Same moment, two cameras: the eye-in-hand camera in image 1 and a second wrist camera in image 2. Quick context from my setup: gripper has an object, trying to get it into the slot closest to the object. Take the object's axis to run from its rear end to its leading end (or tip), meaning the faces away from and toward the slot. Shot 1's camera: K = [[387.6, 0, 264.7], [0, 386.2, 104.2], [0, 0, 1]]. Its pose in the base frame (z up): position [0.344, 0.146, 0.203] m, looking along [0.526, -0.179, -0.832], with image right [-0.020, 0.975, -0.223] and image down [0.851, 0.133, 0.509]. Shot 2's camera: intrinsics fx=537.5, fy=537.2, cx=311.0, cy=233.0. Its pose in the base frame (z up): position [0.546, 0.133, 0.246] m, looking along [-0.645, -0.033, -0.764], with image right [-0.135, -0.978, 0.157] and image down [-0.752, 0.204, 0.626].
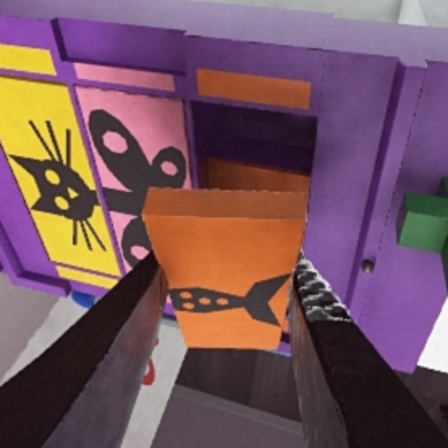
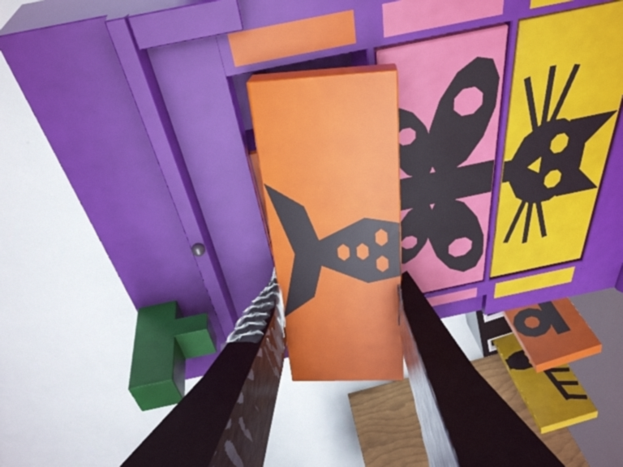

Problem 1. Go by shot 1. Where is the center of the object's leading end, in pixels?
(231, 277)
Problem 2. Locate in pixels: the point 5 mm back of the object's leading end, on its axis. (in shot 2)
(336, 248)
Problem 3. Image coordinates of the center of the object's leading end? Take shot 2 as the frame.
(337, 239)
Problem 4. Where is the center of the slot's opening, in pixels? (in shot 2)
(320, 211)
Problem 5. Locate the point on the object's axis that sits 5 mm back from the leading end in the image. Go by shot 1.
(229, 294)
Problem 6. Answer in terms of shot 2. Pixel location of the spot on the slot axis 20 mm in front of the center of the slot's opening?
(333, 255)
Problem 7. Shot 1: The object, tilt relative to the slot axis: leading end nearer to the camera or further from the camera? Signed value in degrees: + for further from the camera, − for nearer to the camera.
-9
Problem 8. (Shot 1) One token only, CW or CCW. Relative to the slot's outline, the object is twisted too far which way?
CW
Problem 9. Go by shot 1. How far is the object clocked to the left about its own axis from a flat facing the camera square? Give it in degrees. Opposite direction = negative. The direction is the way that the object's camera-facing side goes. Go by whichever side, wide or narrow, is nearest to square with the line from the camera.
3
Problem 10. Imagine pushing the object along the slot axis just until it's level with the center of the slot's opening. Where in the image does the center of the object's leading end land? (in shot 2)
(326, 203)
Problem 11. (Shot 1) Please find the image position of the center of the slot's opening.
(251, 227)
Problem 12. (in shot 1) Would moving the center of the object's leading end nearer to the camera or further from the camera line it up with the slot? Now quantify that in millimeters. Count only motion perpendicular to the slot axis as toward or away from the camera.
nearer, 3.1 mm
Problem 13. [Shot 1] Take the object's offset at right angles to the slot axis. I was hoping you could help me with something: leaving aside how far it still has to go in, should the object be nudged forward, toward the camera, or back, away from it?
forward
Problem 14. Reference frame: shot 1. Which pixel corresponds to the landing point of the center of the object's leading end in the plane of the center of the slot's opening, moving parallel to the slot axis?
(246, 232)
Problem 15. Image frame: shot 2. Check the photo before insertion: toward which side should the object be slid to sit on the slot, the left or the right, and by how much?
The left, 2.2 mm
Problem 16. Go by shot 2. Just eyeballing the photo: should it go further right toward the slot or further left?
It should go further left.
